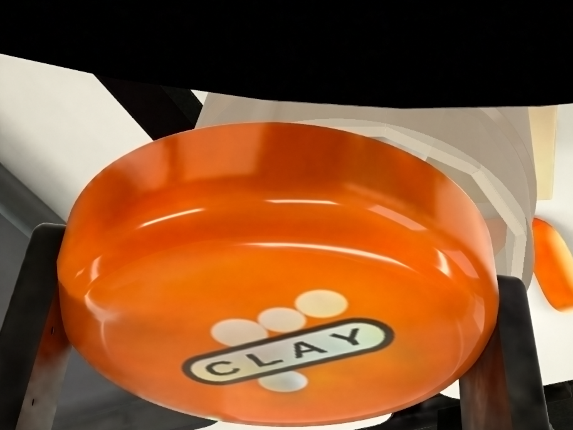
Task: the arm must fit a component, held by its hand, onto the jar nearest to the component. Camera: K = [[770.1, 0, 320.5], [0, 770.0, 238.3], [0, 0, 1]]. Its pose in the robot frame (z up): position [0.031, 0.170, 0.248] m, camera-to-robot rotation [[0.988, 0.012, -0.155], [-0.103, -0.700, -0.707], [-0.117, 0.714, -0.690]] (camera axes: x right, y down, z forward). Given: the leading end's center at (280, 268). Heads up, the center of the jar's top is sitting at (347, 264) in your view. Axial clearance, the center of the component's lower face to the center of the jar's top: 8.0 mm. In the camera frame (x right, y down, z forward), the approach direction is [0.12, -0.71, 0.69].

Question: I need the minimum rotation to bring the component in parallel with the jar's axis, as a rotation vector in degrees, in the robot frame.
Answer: [-8, -5, 0]
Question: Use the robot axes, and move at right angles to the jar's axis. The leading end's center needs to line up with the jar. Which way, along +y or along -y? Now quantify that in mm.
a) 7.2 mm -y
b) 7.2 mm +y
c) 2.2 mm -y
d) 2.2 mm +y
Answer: a
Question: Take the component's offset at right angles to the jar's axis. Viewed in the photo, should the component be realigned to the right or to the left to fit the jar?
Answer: Right
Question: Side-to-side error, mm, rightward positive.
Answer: -11.7 mm
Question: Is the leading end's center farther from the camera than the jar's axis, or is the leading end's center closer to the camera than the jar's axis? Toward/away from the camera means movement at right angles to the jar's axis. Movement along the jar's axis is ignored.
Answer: Closer
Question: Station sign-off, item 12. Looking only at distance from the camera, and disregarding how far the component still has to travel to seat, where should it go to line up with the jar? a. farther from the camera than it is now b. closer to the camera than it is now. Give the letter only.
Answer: a
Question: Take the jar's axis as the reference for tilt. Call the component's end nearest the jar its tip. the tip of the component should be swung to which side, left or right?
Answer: right
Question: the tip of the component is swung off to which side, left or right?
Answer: left
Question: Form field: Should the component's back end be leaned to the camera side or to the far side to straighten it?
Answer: The back end should be leaned 6° to the camera side.
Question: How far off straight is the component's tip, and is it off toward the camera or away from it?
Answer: 6°, toward the camera
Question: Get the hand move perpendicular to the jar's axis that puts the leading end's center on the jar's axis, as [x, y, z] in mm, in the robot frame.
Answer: [10.4, -7.2, 0.0]
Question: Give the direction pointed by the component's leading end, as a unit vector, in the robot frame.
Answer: [-0.09, 0.13, -0.99]
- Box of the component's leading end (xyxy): [67, 120, 492, 365]
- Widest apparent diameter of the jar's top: 349 px
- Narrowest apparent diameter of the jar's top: 236 px
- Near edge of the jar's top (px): (376, 126)
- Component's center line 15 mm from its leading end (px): (276, 344)
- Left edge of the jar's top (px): (174, 235)
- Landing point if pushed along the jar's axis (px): (287, 236)
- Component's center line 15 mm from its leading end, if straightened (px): (266, 338)
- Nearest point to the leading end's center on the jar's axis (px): (343, 297)
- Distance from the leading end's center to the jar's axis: 12.6 mm
